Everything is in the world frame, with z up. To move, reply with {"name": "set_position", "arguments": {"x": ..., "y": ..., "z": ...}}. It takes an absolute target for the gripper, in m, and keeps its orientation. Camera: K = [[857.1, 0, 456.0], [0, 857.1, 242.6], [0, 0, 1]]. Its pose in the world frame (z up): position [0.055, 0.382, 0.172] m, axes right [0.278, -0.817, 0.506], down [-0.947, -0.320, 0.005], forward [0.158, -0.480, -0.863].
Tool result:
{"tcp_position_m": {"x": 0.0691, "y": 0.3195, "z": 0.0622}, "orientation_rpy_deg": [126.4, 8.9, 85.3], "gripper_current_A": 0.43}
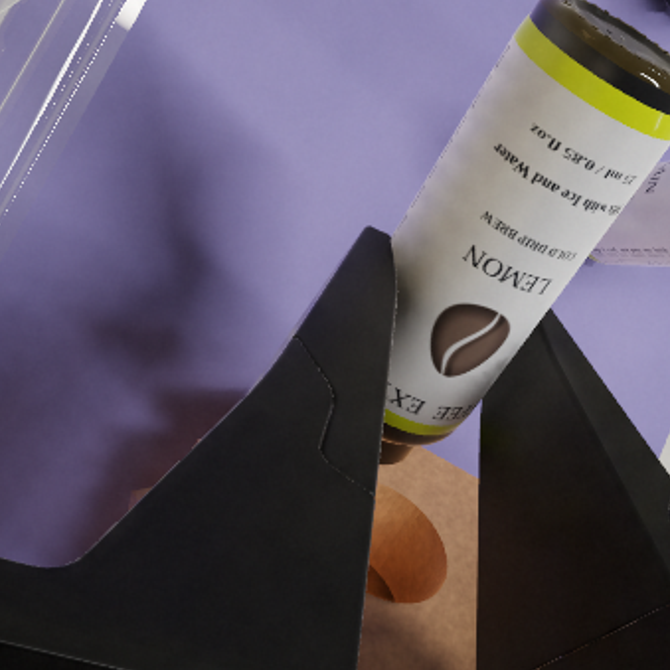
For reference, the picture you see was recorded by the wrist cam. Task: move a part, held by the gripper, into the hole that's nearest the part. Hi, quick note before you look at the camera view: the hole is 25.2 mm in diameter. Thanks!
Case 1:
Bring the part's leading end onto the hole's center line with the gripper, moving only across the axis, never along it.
{"name": "set_position", "arguments": {"x": 0.0665, "y": 0.3079, "z": 0.0662}}
